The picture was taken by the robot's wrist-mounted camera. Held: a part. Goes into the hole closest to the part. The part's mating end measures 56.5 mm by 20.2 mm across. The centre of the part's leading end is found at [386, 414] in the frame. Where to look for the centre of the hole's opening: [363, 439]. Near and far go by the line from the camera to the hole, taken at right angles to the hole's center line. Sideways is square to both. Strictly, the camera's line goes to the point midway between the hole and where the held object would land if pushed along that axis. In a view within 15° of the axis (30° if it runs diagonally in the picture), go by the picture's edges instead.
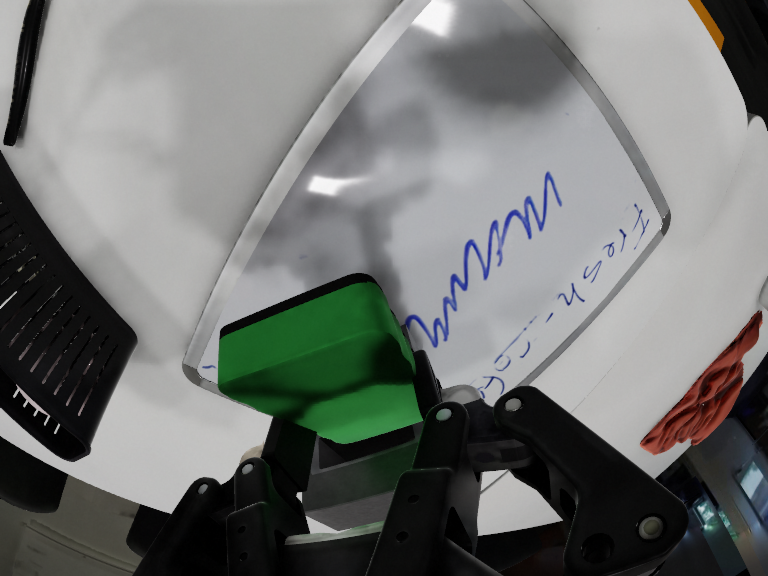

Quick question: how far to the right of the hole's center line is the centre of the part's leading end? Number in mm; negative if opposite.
18.9

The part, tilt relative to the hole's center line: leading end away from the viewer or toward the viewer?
Away

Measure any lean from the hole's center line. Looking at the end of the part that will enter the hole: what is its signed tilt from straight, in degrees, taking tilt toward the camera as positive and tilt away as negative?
-20°
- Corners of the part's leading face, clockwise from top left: [341, 410], [424, 382], [436, 416], [348, 444]
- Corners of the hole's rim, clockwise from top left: [318, 437], [408, 406], [415, 439], [318, 469]
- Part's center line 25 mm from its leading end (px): [372, 403]
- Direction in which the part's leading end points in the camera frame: [0.28, 0.54, 0.80]
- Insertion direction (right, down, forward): [0.41, 0.75, 0.52]
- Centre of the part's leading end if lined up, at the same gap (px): [355, 431]
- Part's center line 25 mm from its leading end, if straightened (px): [365, 388]
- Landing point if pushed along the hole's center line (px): [393, 423]
